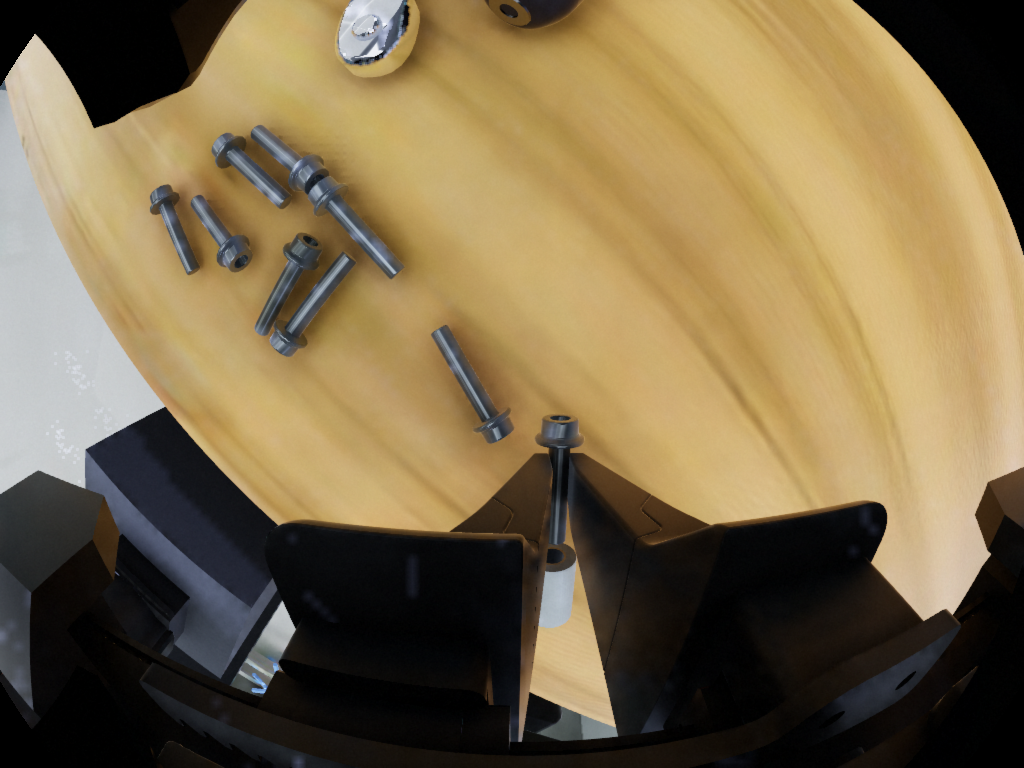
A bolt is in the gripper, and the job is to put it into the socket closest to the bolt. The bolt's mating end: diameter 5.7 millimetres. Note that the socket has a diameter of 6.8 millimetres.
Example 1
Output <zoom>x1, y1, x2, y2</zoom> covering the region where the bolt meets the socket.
<zoom>470, 430, 640, 600</zoom>
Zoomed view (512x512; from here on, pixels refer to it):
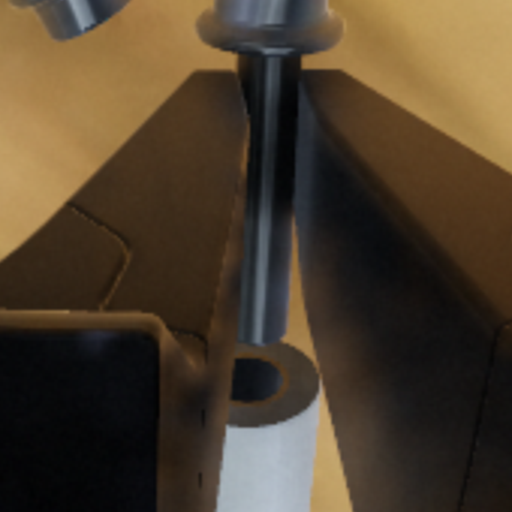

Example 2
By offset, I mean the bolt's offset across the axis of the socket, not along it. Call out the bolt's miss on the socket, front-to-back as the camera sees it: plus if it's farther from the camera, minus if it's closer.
+1 mm

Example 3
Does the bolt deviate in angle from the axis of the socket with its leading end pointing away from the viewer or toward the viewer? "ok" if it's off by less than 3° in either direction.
toward

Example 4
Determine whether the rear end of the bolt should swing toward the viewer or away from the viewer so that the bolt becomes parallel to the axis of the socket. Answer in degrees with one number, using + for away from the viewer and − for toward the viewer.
-6.7
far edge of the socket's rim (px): x=248, y=357
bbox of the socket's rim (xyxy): [210, 357, 282, 402]
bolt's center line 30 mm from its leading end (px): x=270, y=35
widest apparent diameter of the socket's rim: 72 px
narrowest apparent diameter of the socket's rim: 45 px
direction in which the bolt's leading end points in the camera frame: [0.00, 0.99, 0.17]
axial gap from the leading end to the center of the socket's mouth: 5 mm
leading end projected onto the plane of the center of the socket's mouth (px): x=255, y=370
